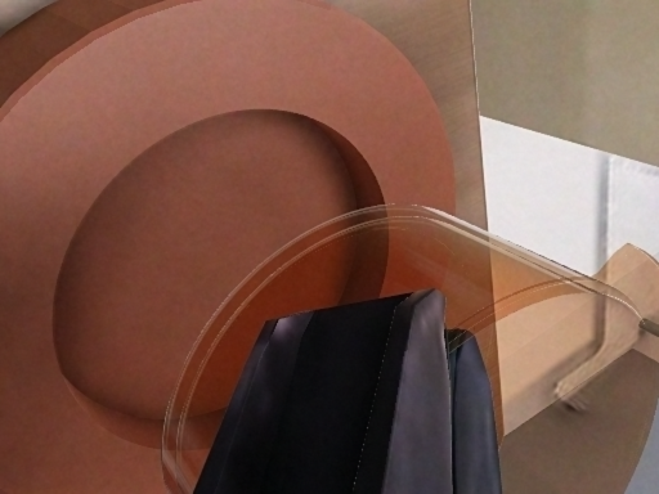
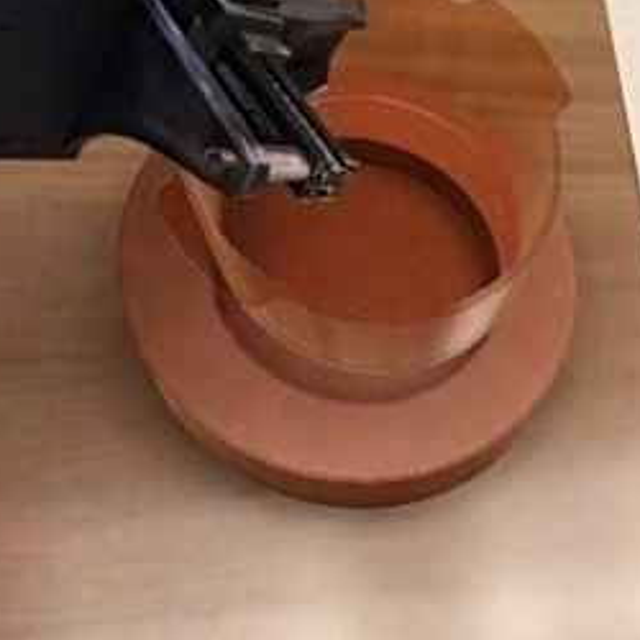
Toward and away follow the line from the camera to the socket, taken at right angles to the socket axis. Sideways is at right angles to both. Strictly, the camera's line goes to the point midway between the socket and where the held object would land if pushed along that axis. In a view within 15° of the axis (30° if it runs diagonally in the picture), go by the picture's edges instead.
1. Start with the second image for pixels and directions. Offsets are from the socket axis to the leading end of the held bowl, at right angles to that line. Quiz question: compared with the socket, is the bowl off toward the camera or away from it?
Toward it
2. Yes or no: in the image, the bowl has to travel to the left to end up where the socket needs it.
Yes
